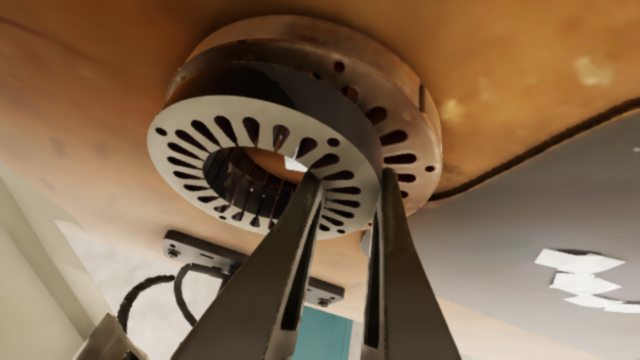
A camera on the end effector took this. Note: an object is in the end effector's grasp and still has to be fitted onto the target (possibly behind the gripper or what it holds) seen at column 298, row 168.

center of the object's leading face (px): (276, 155)
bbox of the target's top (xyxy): [163, 38, 441, 232]
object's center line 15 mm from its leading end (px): (266, 184)
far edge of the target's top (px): (277, 222)
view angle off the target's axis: 54 deg
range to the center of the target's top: 14.7 cm
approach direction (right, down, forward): [0.20, -0.80, 0.57]
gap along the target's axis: 9.7 mm
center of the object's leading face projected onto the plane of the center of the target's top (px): (282, 138)
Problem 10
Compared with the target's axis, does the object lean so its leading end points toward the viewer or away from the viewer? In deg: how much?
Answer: 0 deg
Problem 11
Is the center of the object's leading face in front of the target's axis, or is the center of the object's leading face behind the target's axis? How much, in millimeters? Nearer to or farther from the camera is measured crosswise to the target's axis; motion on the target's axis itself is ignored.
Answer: in front, 17.0 mm
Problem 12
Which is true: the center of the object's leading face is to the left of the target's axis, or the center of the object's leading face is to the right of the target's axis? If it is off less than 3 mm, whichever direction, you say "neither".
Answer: left
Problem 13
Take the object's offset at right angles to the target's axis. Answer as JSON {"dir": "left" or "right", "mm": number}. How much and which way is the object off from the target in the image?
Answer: {"dir": "left", "mm": 11.1}
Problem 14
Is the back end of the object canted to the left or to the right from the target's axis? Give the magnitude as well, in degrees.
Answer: right, 1 deg
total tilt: 1 deg
